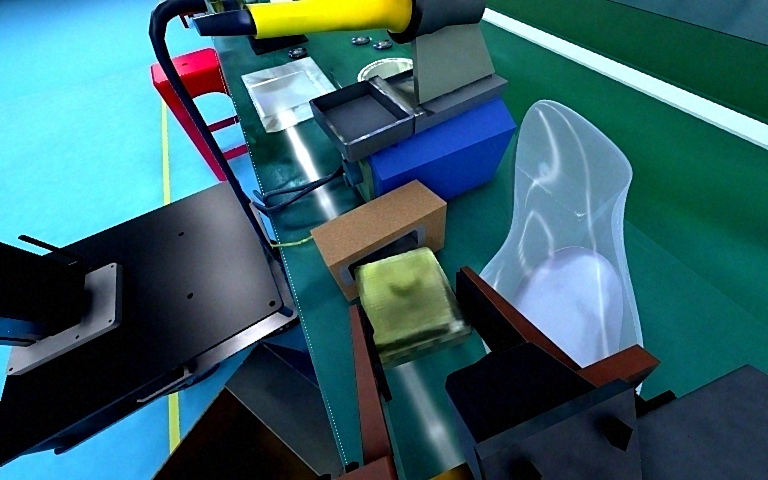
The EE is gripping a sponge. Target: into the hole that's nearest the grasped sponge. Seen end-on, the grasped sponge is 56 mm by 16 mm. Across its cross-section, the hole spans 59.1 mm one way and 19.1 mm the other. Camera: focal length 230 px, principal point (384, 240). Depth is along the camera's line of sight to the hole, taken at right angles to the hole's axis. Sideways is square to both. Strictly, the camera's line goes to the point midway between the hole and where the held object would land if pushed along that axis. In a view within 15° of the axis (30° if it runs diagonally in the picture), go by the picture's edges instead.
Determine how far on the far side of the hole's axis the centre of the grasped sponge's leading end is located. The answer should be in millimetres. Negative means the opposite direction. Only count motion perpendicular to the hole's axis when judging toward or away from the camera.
-2
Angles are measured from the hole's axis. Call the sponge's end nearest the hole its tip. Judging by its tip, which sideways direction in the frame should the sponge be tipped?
Left
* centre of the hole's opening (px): (385, 254)
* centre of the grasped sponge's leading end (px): (392, 261)
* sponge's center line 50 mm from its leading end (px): (418, 327)
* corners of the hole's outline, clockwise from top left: (347, 266), (417, 228), (418, 244), (353, 280)
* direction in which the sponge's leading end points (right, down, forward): [-0.28, -0.69, 0.67]
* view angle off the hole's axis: 54°
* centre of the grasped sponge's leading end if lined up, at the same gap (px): (392, 263)
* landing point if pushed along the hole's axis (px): (385, 252)
